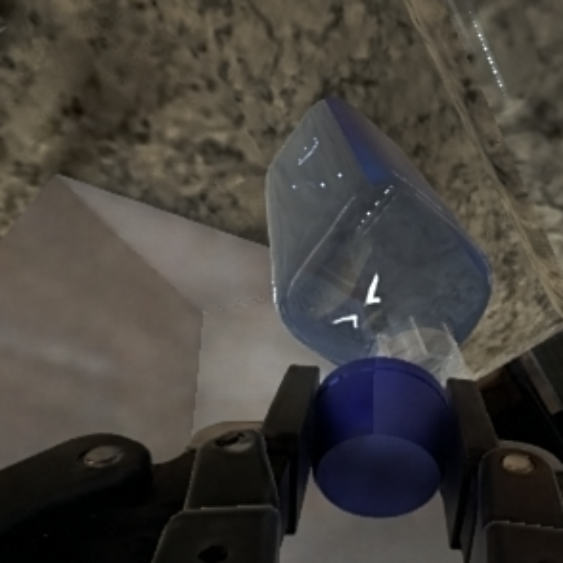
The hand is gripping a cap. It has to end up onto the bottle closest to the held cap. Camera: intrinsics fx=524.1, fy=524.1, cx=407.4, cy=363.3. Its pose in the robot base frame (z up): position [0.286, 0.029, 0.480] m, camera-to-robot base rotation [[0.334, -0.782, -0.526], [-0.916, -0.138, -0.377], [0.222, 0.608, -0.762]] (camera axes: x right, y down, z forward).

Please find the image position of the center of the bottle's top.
x=427, y=393

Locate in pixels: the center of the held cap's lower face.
x=381, y=408

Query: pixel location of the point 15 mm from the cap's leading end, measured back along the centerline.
x=379, y=455

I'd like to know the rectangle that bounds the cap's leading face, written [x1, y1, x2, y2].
[313, 354, 448, 455]

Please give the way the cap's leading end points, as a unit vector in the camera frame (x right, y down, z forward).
[-0.01, -0.60, 0.80]

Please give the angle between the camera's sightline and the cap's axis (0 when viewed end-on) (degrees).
42°

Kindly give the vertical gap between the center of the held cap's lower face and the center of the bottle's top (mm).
9.0 mm

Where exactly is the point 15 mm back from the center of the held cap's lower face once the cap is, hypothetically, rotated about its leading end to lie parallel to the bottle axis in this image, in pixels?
x=394, y=455

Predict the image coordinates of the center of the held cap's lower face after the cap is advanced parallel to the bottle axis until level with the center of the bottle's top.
x=374, y=384

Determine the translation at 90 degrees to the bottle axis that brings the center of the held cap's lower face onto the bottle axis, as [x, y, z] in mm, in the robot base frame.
[-0.6, -14.8, 0.0]

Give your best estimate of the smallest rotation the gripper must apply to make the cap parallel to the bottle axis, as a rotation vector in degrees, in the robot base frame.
[12, 2, 0]

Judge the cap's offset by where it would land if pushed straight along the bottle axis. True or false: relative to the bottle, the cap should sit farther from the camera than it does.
True

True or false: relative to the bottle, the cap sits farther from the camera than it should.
False

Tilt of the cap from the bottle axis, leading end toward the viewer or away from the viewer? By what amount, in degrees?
Away, 5°

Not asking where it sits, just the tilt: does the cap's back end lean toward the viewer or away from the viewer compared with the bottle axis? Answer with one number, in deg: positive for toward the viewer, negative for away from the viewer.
+5

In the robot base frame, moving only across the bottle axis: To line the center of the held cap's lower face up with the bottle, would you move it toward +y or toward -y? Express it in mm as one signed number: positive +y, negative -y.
-14.8

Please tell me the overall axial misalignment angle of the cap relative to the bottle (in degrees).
12°
